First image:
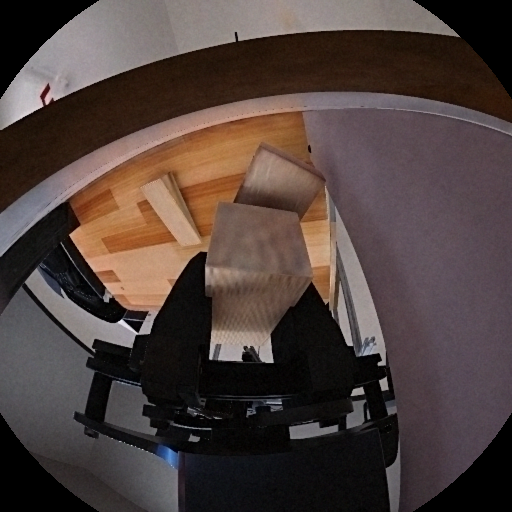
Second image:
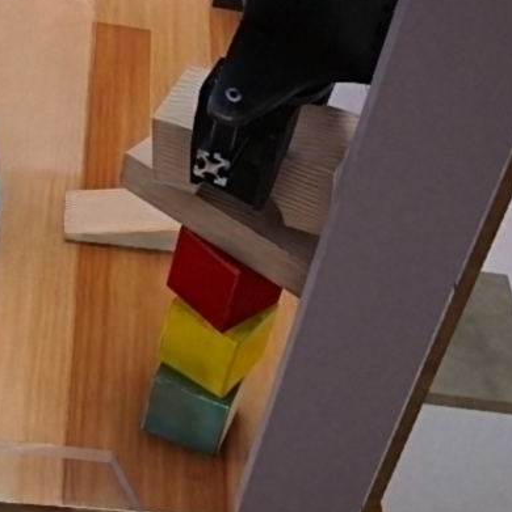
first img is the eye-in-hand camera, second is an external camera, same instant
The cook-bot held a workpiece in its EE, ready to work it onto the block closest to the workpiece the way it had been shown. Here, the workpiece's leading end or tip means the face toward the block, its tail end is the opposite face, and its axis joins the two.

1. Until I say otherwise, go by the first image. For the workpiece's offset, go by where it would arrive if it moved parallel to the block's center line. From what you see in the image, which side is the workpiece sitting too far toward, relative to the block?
The right
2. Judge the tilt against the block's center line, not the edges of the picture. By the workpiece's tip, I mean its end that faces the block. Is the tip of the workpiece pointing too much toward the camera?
Yes
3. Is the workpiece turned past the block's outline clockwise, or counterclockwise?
counterclockwise
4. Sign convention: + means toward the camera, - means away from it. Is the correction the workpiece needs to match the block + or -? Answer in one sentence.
The correction is +.
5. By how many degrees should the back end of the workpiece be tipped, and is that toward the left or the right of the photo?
10°, toward the left.
